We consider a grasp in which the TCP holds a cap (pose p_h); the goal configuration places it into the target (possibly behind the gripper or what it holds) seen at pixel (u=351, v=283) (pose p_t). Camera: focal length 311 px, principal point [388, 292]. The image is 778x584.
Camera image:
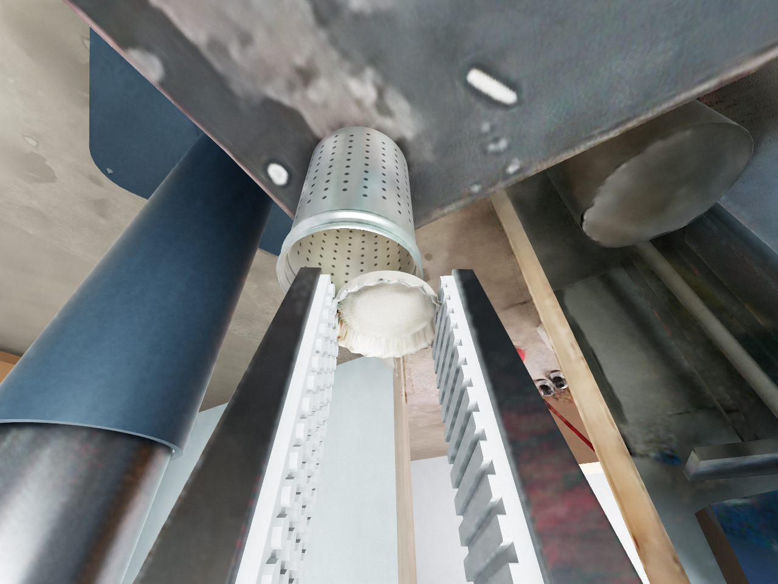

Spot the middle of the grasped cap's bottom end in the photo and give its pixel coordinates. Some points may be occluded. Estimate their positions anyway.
[386, 305]
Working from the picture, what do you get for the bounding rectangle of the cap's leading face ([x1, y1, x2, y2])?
[334, 267, 437, 336]
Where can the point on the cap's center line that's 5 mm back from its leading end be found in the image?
[386, 321]
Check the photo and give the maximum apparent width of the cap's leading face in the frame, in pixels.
103
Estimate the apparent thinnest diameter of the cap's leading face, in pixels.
68
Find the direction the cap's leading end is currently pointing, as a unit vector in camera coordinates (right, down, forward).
[-0.01, -0.72, 0.69]
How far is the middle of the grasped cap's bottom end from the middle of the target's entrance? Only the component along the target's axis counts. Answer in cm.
0.7 cm
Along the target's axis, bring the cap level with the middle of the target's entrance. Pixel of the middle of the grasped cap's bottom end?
[385, 283]
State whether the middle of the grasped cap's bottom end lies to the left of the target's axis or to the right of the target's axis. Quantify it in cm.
0.9 cm right
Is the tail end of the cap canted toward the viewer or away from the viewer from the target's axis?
Toward
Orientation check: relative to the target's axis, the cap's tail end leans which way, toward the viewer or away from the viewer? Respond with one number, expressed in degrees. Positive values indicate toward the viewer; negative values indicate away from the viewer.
+4
